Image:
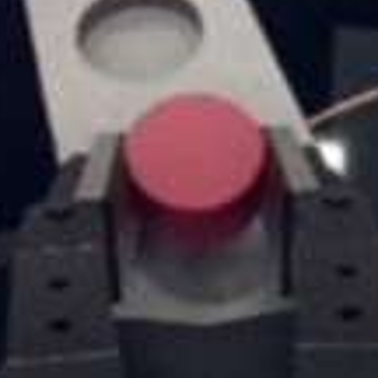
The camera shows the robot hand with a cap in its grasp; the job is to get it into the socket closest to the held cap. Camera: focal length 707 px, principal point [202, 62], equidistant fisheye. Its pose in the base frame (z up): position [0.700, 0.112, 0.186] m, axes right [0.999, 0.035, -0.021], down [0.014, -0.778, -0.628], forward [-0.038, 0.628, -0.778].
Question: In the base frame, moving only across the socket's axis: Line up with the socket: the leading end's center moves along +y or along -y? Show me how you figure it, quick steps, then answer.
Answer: Move right ≈ 2.4 mm, along [1.00, 0.08, 0.00]
Move farther from the camera ≈ -5.9 mm, along [-0.08, 1.00, 0.00]
y: 2.4 × 0.08 + -5.9 × 1.0 = -5.7 mm
Answer: -y

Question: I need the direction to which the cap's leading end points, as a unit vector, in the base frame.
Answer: [-0.01, 0.02, -1.00]

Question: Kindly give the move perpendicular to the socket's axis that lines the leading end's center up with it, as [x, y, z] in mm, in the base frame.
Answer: [2.8, -5.7, 0.0]

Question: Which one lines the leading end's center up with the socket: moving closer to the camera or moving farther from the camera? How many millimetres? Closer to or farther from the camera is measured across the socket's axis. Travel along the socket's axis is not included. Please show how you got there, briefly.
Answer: Leading end at [196, 185], socket at [208, 230]
Gap along the axis ≈ 10.9 mm
Pushed straight in, it lands at [197, 208]
Its miss has a component of 22.9 px farther from the camera
Scale that way ≈ 3.89 px/mm
Offset = 22.9 / 3.89 = 5.9 mm
Answer: closer, 5.9 mm

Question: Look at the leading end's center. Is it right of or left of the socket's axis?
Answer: left

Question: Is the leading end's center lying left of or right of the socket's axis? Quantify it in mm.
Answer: left, 2.4 mm

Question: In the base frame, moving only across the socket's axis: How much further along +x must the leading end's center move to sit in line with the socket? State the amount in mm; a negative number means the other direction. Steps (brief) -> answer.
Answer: Move right ≈ 2.4 mm, along [1.00, 0.08, 0.00]
Move farther from the camera ≈ -5.9 mm, along [-0.08, 1.00, 0.00]
x: 2.4 × 1.0 + -5.9 × -0.08 = 2.9 mm
Answer: 2.9

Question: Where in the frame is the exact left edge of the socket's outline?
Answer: [130, 233]

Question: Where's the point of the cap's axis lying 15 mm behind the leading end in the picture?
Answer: [194, 150]

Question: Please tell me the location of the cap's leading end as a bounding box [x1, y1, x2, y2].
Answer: [126, 127, 265, 249]

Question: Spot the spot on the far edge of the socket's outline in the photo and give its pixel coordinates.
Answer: [205, 163]

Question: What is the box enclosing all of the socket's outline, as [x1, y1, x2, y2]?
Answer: [130, 163, 287, 304]

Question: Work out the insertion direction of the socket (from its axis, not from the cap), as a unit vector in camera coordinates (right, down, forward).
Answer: [0.02, 0.63, 0.78]

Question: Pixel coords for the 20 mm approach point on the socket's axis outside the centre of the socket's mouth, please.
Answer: [207, 188]

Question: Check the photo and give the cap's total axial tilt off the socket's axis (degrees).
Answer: 1°
